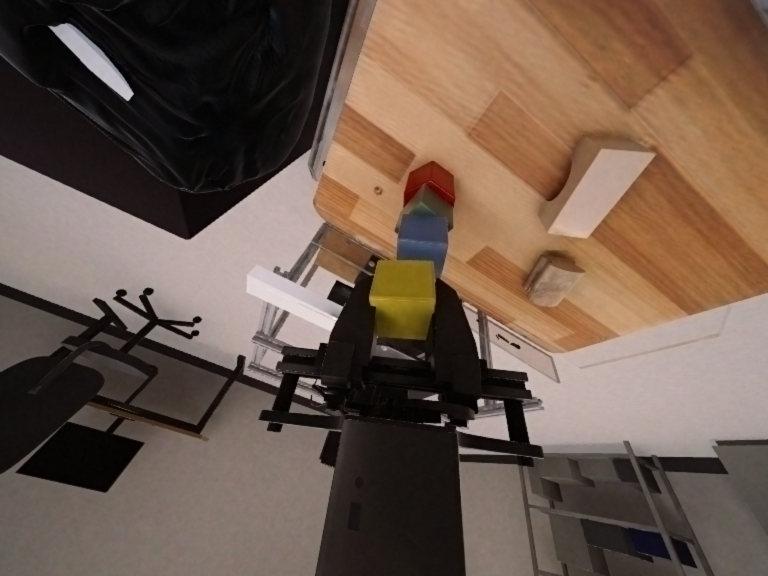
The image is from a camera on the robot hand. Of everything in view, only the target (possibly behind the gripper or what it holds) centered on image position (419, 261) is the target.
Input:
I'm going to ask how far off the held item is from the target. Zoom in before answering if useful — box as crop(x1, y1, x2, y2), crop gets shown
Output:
crop(340, 210, 490, 360)
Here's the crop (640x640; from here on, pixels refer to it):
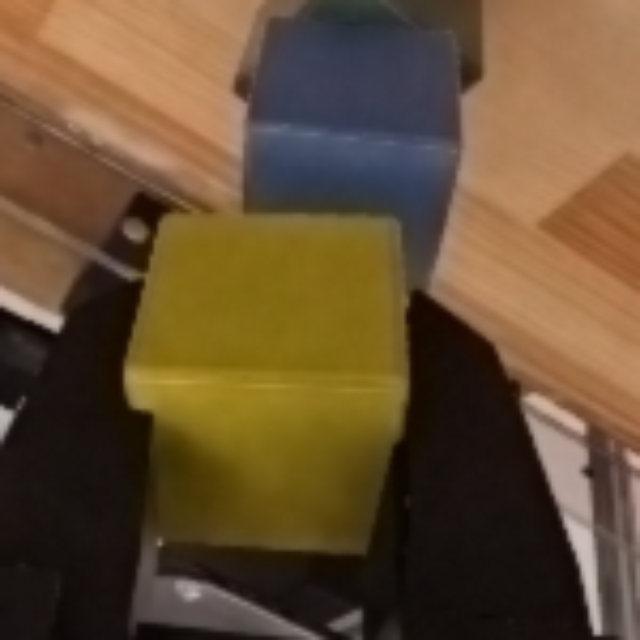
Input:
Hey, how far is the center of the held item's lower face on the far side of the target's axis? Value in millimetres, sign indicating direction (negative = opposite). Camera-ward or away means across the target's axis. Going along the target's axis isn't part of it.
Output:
0.5
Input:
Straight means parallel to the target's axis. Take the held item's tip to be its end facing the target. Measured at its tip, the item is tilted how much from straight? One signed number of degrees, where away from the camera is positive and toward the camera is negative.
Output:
+5°
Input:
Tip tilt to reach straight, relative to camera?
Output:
5° toward the camera.
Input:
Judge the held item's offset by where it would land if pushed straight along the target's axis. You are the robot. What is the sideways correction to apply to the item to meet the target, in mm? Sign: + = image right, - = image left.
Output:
+6.0 mm
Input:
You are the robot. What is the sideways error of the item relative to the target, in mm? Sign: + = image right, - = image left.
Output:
-6.0 mm
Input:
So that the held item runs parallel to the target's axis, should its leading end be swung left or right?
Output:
Right
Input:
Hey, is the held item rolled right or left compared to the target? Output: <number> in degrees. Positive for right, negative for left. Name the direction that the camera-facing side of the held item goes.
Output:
-4
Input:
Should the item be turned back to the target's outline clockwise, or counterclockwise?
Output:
clockwise
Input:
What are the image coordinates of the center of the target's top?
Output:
(341, 218)
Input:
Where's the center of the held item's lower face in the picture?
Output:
(280, 301)
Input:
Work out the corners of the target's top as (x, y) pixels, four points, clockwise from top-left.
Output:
(242, 121), (466, 145), (429, 304), (238, 278)
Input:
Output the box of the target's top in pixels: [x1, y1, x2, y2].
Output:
[238, 121, 466, 304]
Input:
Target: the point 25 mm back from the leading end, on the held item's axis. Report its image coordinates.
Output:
(264, 445)
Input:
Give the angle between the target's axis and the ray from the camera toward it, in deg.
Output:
40°
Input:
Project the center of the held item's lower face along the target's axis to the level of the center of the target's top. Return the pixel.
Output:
(299, 213)
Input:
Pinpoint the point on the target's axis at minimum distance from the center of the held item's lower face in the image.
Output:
(326, 307)
